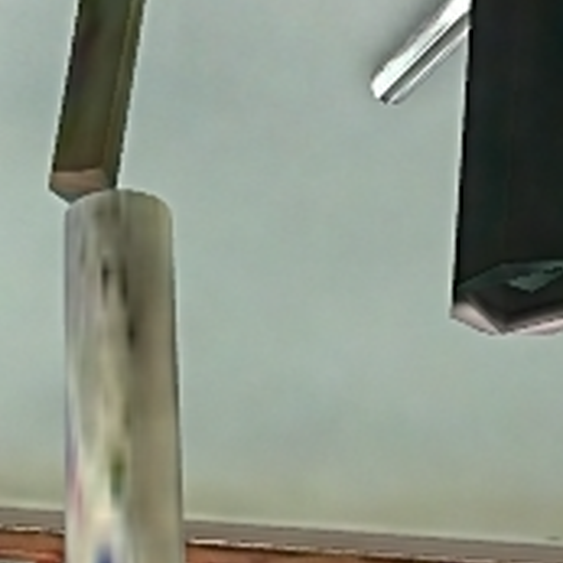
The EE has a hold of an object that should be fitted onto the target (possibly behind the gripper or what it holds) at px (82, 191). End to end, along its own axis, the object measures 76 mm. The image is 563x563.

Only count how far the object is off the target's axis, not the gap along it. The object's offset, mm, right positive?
4 mm

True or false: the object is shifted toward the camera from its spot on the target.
True

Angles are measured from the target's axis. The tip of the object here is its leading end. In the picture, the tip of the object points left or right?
left

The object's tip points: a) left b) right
a
